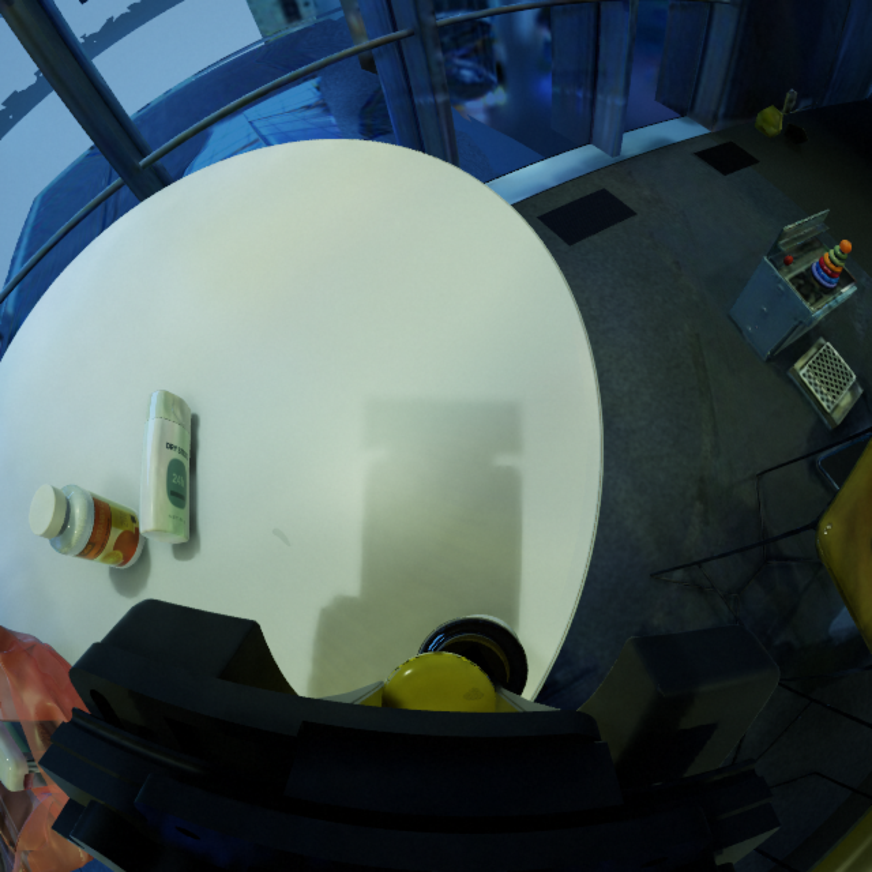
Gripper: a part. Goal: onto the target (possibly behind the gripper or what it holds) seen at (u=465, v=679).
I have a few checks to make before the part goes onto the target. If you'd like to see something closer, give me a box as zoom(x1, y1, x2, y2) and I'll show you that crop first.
zoom(350, 560, 580, 790)
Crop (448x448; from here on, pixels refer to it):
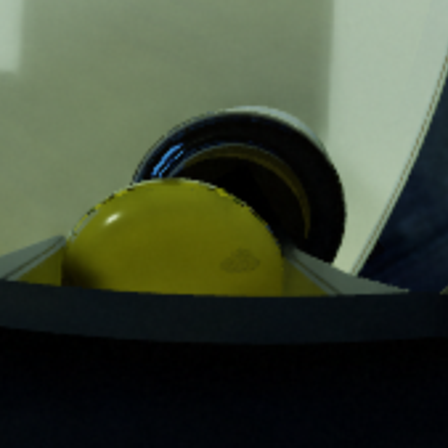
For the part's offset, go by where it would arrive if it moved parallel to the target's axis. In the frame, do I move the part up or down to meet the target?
up
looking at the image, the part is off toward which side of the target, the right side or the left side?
the left side
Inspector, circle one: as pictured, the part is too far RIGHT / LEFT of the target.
Left
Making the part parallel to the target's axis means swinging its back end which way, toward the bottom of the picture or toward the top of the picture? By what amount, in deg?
Down, 0.4°
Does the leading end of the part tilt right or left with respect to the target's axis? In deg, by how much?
Left, 7.9°
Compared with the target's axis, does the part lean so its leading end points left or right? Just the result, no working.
Left
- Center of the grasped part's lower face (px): (171,279)
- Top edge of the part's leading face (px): (171,178)
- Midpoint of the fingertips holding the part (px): (167,259)
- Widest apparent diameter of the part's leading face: 215 px
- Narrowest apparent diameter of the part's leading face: 197 px
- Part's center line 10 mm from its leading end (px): (171,290)
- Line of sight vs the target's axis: 10.3°
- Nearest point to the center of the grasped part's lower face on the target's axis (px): (220,241)
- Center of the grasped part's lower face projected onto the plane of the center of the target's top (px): (179,268)
